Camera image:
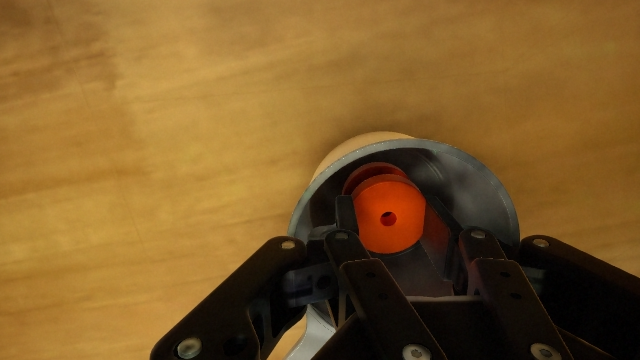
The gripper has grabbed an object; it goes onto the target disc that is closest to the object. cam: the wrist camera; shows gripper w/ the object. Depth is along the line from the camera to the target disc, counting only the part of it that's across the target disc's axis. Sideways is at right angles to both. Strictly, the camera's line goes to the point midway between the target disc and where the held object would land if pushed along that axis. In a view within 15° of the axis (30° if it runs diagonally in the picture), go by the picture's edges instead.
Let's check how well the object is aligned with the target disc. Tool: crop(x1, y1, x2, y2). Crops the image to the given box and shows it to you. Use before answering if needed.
crop(320, 120, 460, 260)
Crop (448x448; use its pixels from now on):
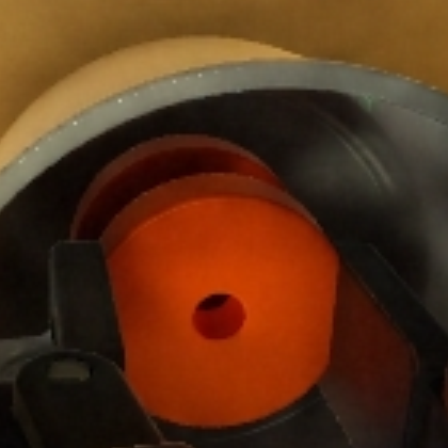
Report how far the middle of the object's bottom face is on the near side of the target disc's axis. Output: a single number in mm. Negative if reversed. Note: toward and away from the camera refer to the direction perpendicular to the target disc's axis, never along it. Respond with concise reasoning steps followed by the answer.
Leading end at (207, 287), target disc at (191, 264)
Gap along the axis ≈ 5.5 mm
Pushed straight on, it lands at (201, 274)
Its miss has a component of 12.5 px to the far side
Scale that way ≈ 6.11 px/mm
Offset = 12.5 / 6.11 = 2.0 mm
Final answer: -2.0
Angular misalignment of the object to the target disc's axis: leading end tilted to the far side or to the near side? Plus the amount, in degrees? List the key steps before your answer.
Leading end at (207, 287)
10 mm back along its center line: (219, 317)
If it were straight, that would be at (218, 312)
The difference has a component of 4.5 px to the far side
At about 6.57 px/mm, that's 4.5 / 6.57 = 0.7 mm
Its back end leans asin(0.7 / 10) = 4° that way, so its leading end points to the near side
Final answer: near side, 4 degrees
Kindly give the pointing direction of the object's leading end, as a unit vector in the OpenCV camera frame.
[0.00, -0.35, 0.94]
